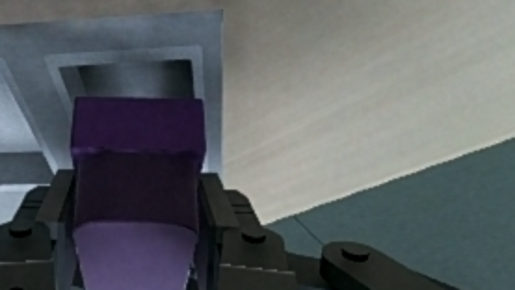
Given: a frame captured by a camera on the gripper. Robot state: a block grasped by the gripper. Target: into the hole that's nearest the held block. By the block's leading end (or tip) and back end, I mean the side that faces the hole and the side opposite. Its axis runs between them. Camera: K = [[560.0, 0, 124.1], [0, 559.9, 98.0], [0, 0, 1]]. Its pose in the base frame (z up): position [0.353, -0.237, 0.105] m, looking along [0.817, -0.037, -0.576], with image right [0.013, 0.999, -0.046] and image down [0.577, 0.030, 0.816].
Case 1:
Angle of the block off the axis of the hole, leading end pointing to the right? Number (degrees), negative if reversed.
-1.0
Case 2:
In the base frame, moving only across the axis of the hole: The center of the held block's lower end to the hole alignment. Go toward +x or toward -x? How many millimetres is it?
1.5 mm -x
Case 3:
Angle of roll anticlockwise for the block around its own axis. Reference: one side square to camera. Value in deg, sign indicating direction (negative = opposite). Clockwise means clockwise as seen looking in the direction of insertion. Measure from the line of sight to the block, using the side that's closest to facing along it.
-0.3
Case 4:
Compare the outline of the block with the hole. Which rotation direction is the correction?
Counterclockwise
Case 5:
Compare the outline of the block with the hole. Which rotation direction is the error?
Clockwise
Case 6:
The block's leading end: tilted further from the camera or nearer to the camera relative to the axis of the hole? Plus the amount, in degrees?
0.4° nearer
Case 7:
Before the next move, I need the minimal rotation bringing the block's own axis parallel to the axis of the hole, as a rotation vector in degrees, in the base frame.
[1, 0, 0]
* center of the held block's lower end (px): (137, 158)
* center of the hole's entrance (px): (139, 131)
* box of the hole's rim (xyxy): [57, 58, 201, 182]
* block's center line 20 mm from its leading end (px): (135, 223)
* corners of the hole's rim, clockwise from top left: (57, 66), (191, 58), (201, 180), (102, 182)
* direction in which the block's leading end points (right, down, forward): [0.03, -0.82, 0.57]
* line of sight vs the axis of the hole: 58.1°
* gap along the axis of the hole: 8.1 mm
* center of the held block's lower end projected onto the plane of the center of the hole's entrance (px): (137, 134)
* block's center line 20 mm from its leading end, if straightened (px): (134, 223)
